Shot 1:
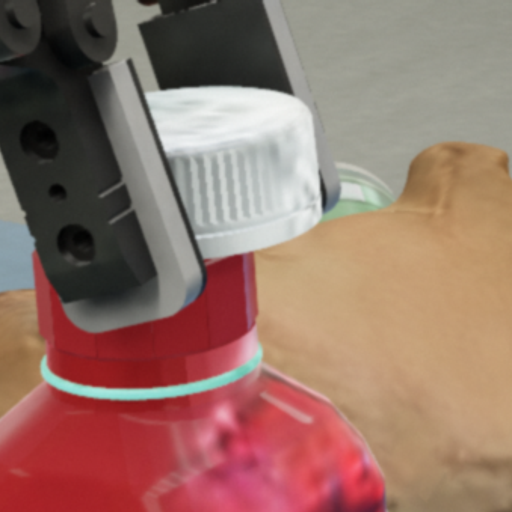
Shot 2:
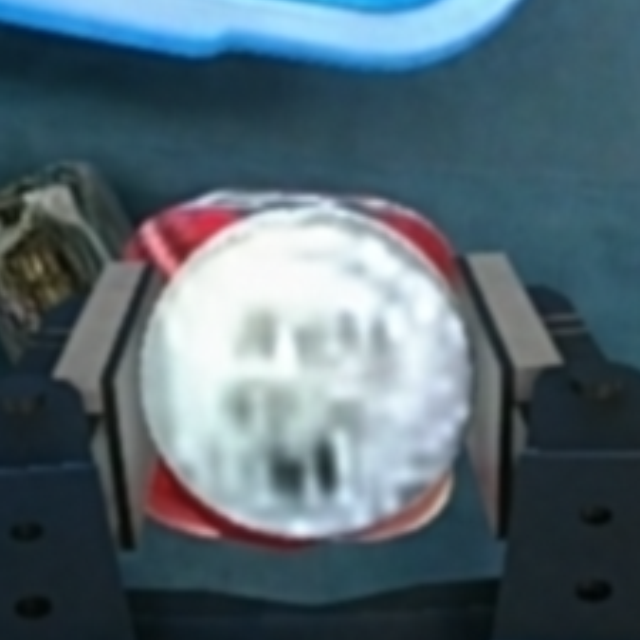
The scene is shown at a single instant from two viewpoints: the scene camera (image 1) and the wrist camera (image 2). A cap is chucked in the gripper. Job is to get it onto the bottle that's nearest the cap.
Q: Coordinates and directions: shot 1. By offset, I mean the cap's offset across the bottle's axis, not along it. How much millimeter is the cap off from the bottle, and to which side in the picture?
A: 7.7 mm to the right

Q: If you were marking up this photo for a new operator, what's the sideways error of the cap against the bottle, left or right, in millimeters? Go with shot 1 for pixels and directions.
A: Right, 7.7 mm

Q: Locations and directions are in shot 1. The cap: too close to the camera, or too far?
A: Too close

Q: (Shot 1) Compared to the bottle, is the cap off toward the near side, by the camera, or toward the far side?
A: Toward the near side, 9.7 mm.

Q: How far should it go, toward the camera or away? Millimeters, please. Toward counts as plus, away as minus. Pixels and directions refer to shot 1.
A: -9.7 mm
